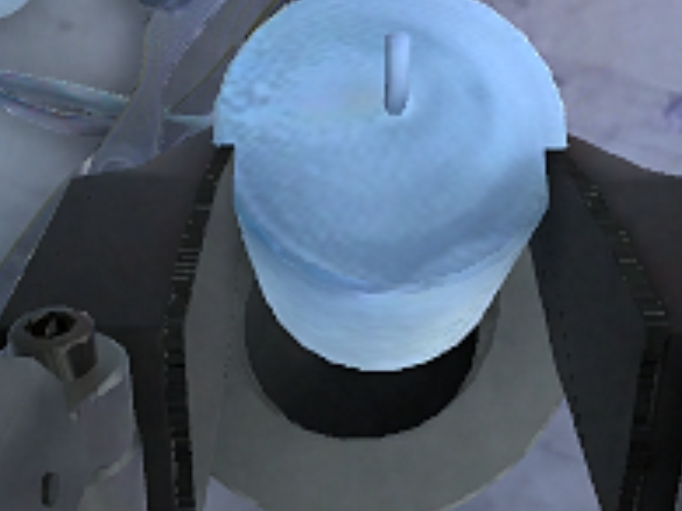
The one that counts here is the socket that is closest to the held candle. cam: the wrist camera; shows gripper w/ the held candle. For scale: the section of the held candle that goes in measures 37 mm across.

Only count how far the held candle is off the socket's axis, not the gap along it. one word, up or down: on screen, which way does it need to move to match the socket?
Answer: down
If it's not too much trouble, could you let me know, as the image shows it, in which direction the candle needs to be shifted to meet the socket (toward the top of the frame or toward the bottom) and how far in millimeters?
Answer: Toward the bottom of the frame, 4.4 mm
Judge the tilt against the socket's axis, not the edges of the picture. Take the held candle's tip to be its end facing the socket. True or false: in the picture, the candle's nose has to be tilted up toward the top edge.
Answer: True
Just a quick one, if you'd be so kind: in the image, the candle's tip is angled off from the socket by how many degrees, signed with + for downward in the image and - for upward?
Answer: +11°
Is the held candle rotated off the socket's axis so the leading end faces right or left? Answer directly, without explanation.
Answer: Left
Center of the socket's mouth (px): [357, 294]
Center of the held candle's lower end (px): [377, 259]
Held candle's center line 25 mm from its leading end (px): [384, 183]
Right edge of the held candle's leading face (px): [494, 260]
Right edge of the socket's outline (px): [500, 294]
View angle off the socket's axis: 9°
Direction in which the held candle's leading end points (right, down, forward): [-0.03, 0.39, 0.92]
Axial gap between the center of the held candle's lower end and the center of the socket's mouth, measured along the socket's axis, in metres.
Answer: Unclear when looking along the axis: roughly 0.0000 to 0.0140 m. A look from the side would help.
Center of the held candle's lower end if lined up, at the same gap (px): [357, 290]
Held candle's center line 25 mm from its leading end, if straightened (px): [377, 221]
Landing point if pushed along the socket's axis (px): [377, 264]
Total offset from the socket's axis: 0.0053 m
